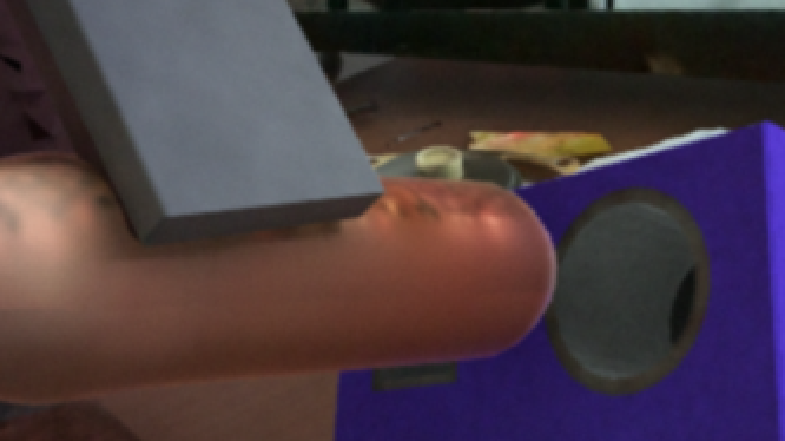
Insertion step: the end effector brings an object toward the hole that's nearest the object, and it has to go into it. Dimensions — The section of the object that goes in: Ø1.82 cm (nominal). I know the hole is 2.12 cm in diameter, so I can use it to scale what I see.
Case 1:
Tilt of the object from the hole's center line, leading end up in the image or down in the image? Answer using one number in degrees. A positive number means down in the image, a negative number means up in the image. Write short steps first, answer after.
Leading end at (516, 267)
30 mm back along its center line: (288, 276)
If it were straight, that would be at (283, 204)
The difference has a component of 67.5 px down in the image
At about 11.54 px/mm, that's 67.5 / 11.54 = 5.8 mm
Its tail end leans asin(5.8 / 30) = 11° that way, so its leading end points up in the image
Answer: -11
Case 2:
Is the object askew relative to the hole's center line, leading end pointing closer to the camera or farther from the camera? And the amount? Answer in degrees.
6° farther
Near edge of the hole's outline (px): (692, 308)
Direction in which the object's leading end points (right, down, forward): [0.64, 0.04, 0.77]
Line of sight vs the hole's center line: 40°
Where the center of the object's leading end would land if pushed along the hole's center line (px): (620, 296)
